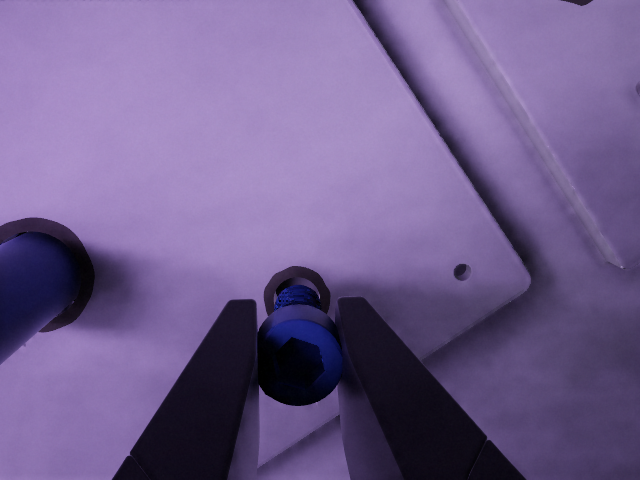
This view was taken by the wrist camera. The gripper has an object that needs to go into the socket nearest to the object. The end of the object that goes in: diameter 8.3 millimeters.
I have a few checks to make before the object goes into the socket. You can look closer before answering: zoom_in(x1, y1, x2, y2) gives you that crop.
zoom_in(240, 230, 400, 390)
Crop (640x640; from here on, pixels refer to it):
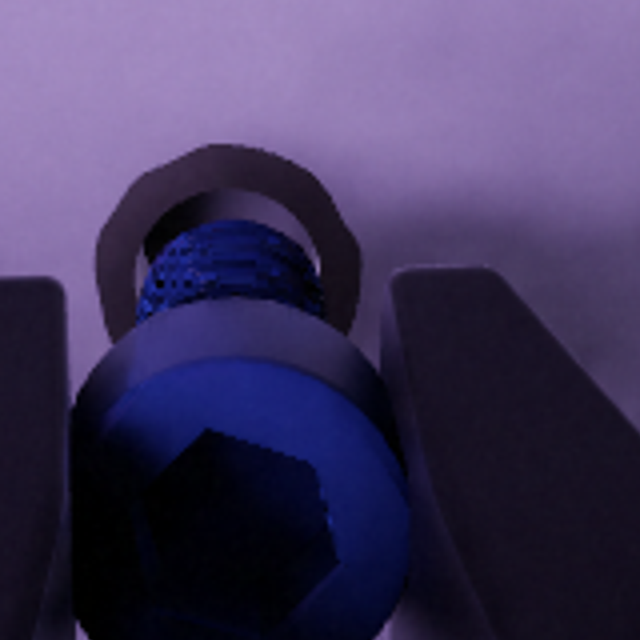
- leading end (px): [232, 304]
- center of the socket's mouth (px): [227, 278]
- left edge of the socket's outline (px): [134, 279]
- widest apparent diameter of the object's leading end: 186 px
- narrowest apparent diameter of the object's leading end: 179 px
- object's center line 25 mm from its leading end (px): [233, 488]
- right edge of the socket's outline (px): [321, 278]
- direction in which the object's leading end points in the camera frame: [-0.03, -0.17, 0.98]
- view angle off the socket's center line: 15°
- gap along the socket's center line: 10.4 mm
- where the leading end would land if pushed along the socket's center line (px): [231, 245]
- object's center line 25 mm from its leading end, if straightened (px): [234, 496]

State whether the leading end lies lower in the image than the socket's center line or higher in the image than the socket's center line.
higher

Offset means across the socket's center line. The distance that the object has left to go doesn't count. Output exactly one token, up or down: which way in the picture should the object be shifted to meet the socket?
down
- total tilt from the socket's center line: 1°
